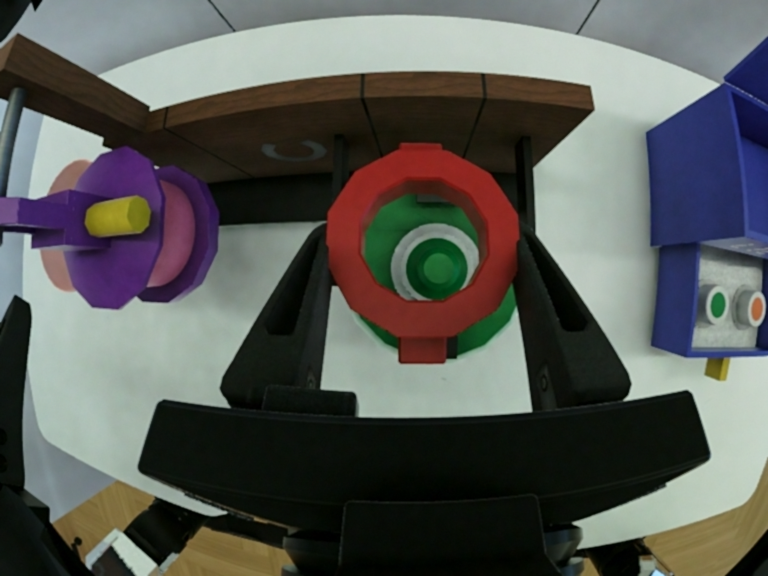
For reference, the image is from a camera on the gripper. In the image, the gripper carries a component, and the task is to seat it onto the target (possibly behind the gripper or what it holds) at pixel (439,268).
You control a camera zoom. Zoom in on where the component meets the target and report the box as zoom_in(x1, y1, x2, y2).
zoom_in(230, 20, 600, 390)
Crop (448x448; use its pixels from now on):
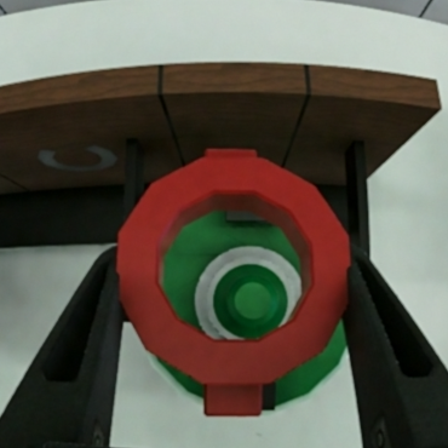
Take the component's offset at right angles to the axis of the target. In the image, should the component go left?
No
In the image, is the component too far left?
Yes
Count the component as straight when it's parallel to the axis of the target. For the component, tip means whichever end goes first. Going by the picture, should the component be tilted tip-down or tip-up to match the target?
tip-up
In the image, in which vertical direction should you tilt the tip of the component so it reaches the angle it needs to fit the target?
Up
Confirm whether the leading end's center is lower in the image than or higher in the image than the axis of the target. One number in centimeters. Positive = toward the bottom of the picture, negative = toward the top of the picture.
-0.66
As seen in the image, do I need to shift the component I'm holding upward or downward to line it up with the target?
downward
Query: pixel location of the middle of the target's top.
[253, 300]
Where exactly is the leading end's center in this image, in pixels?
[232, 275]
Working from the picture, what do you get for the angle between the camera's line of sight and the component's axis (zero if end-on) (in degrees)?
15
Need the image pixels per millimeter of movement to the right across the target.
2.6
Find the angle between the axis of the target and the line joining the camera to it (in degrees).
3
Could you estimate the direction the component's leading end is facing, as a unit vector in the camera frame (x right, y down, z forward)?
[0.04, 0.13, 0.99]
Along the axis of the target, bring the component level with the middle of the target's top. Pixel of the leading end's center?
[231, 283]
